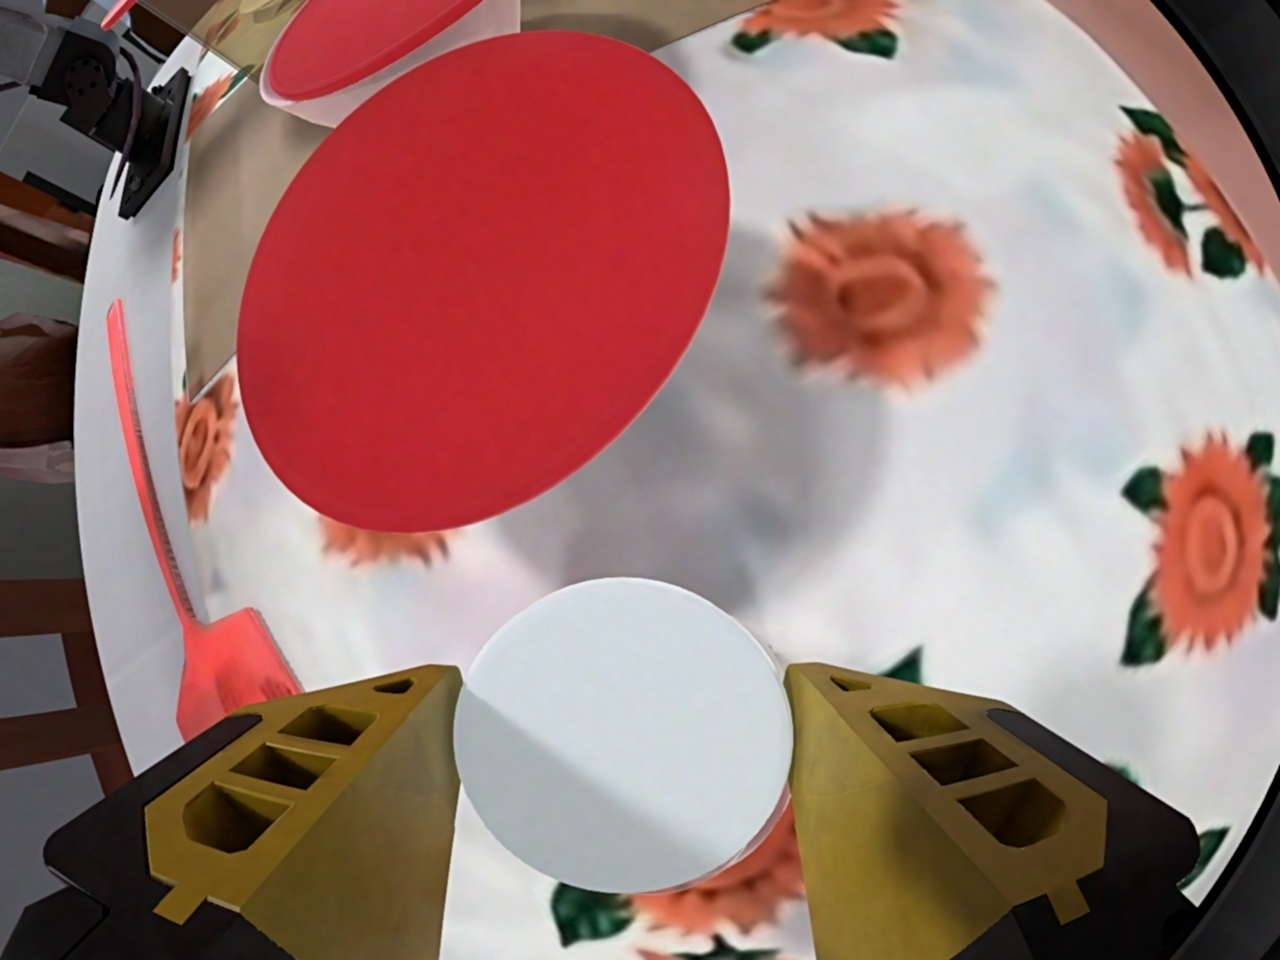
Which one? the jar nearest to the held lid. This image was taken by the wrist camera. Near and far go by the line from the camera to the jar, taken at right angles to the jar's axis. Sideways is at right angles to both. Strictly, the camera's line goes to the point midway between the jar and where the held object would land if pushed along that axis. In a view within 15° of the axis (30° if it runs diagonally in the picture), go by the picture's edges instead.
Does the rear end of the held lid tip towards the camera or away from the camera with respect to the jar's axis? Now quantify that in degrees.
9° towards

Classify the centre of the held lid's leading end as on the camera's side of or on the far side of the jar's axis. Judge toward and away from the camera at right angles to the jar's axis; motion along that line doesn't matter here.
Camera's side

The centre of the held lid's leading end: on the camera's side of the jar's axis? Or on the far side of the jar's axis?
Camera's side

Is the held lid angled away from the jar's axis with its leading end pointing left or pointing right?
Left

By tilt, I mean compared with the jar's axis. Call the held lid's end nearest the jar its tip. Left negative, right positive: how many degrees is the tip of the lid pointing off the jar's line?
-12°
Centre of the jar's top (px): x=629, y=794
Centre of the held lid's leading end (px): x=623, y=733
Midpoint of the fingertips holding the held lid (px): x=623, y=693
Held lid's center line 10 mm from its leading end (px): x=623, y=751
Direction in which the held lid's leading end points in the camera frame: [-0.03, 0.14, 0.99]
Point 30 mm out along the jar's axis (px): x=580, y=870
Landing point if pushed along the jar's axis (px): x=634, y=720
